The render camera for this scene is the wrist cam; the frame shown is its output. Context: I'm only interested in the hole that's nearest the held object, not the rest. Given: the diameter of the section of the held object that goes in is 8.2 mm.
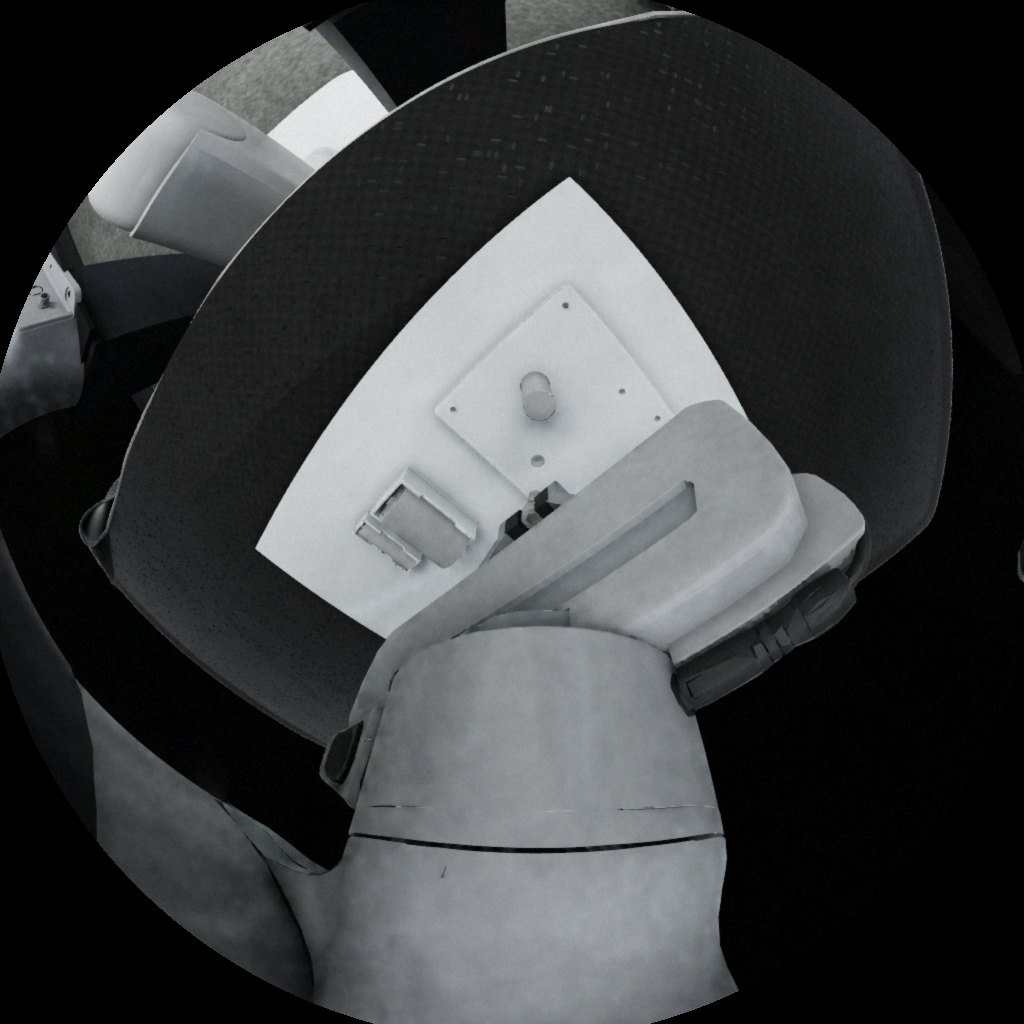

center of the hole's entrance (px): (537,461)
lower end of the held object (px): (535,496)
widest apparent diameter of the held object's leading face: 14 px
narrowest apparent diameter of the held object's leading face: 13 px
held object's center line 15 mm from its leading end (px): (534,507)
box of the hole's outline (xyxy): [530, 455, 544, 467]
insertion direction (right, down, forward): [0.00, -0.55, 0.84]
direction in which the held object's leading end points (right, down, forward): [0.10, -0.46, 0.88]
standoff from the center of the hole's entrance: 27.5 mm
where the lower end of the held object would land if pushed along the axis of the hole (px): (533,474)
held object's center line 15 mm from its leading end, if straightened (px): (536,510)
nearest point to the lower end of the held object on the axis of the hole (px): (540,481)
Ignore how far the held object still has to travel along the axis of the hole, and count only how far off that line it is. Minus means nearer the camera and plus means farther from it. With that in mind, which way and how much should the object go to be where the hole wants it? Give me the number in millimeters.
-9.2 mm
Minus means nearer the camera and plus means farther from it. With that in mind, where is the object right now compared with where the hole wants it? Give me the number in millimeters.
+9.2 mm
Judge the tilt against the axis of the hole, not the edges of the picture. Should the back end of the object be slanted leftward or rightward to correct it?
It should be slanted rightward.
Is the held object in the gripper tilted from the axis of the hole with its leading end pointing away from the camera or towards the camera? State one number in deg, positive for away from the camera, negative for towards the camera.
6
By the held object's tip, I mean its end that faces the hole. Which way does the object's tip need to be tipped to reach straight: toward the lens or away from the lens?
Toward the lens, by 6°.
